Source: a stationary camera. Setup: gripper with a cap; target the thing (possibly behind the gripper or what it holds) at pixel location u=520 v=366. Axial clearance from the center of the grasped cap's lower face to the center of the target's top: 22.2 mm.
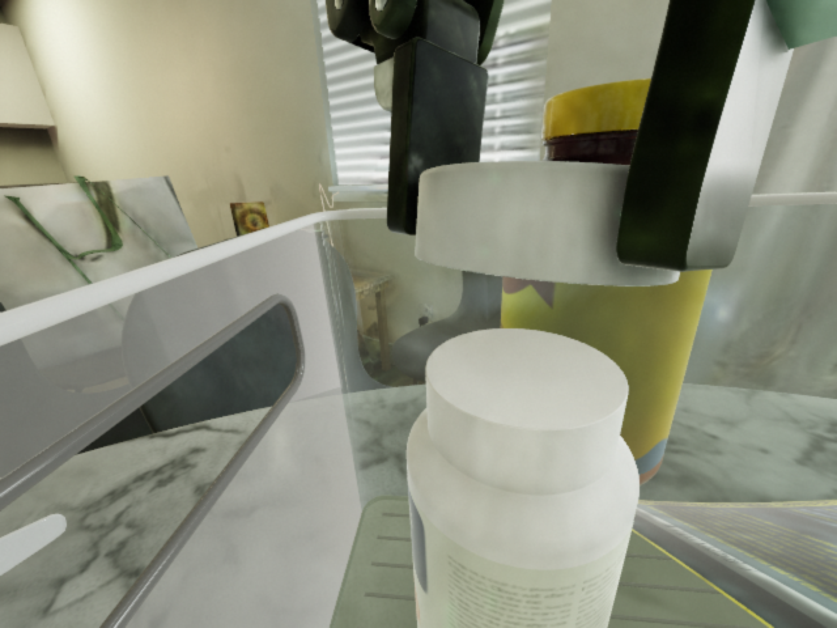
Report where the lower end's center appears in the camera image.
(534, 263)

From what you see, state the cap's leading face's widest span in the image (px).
263 px

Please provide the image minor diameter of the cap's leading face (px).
27 px

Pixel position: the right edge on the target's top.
(626, 377)

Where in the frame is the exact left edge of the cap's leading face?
(419, 253)

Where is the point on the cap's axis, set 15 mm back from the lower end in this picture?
(545, 183)

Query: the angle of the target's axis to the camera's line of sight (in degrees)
60°

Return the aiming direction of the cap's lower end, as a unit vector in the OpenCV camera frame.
[-0.06, 0.96, 0.26]

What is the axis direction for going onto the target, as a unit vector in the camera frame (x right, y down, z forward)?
[0.04, 0.93, 0.37]

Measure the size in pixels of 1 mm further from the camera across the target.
2.3

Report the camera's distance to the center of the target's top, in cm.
8.2 cm

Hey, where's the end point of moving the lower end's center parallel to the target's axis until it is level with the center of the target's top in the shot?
(526, 362)

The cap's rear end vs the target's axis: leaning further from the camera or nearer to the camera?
Further

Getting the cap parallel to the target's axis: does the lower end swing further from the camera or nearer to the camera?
Further

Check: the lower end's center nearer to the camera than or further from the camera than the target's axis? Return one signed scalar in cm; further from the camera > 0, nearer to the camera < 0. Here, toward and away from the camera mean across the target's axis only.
0.2

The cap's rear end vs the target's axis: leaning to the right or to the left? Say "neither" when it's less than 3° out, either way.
Right

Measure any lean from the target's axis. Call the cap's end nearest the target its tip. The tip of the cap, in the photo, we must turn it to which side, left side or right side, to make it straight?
right
